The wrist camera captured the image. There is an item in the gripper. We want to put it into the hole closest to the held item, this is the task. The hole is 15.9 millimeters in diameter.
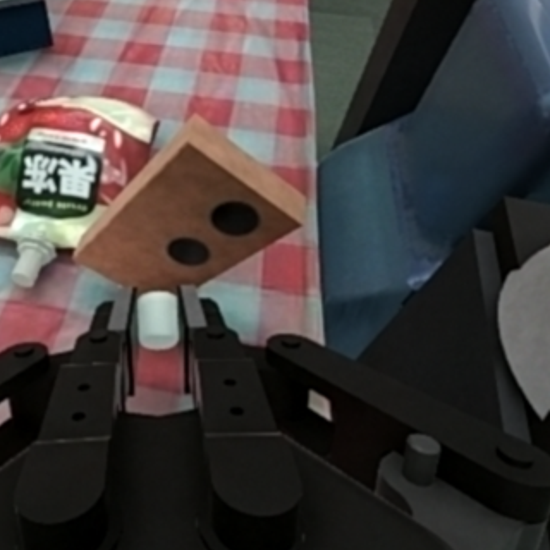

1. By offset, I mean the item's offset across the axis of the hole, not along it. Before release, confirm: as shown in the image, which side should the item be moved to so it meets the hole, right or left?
Right

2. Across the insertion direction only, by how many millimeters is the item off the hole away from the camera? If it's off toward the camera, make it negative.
+3.9 mm

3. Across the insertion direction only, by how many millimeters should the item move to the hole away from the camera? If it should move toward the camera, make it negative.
-3.9 mm

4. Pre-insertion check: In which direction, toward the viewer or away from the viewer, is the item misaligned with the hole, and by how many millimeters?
Away from the viewer, 3.9 mm

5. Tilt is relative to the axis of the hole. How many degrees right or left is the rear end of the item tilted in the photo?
13° right.
